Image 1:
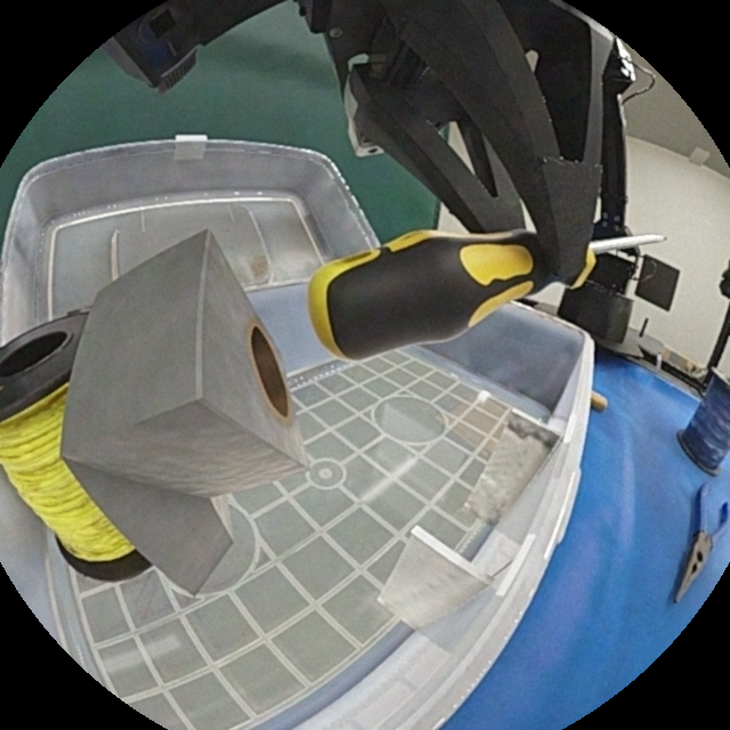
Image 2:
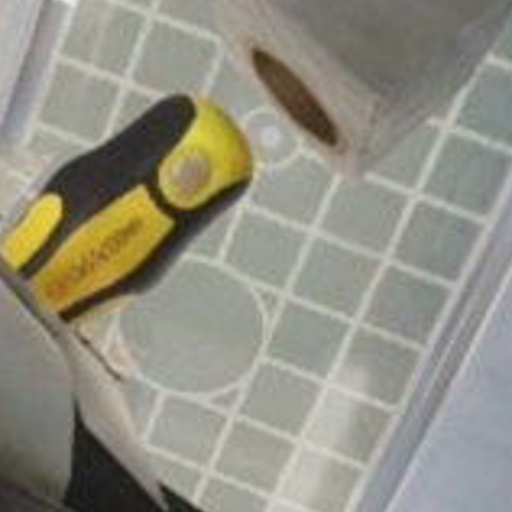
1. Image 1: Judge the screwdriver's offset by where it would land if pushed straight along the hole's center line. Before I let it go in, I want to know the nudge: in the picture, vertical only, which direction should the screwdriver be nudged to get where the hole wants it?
Down
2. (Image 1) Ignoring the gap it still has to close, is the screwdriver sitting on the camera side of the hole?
Yes
